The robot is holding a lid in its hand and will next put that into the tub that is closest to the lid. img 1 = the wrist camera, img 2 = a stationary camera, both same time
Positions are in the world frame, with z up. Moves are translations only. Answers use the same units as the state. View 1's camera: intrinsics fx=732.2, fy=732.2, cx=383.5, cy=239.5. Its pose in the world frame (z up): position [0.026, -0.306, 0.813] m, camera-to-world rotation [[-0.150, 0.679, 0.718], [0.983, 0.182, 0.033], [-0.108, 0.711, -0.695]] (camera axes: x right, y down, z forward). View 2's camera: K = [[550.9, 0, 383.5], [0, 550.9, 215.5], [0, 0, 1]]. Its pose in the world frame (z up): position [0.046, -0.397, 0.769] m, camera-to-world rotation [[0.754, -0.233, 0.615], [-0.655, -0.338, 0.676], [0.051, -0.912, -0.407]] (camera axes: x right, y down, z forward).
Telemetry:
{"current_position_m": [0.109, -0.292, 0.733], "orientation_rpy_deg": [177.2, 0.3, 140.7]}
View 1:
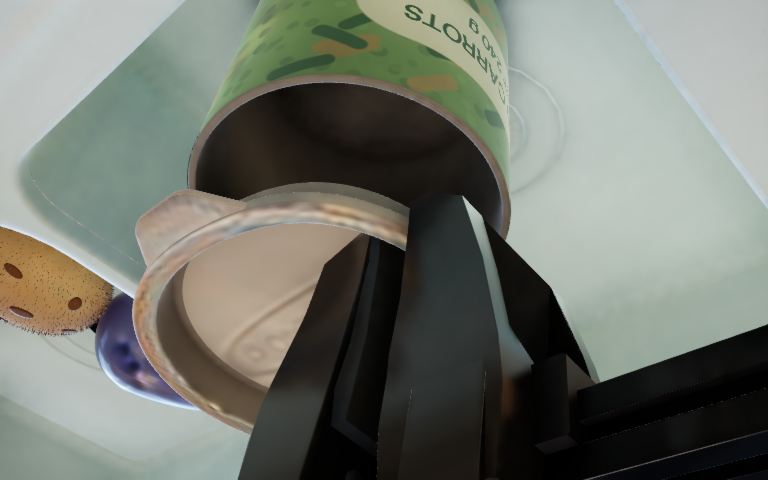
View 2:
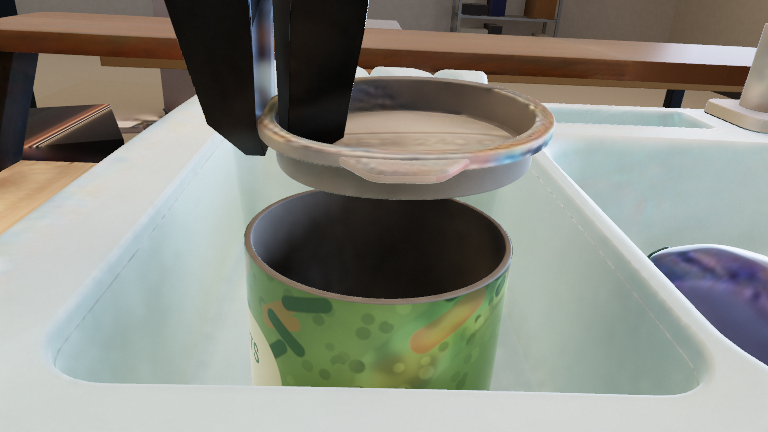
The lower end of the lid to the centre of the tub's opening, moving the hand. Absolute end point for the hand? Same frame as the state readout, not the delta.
[0.103, -0.291, 0.714]
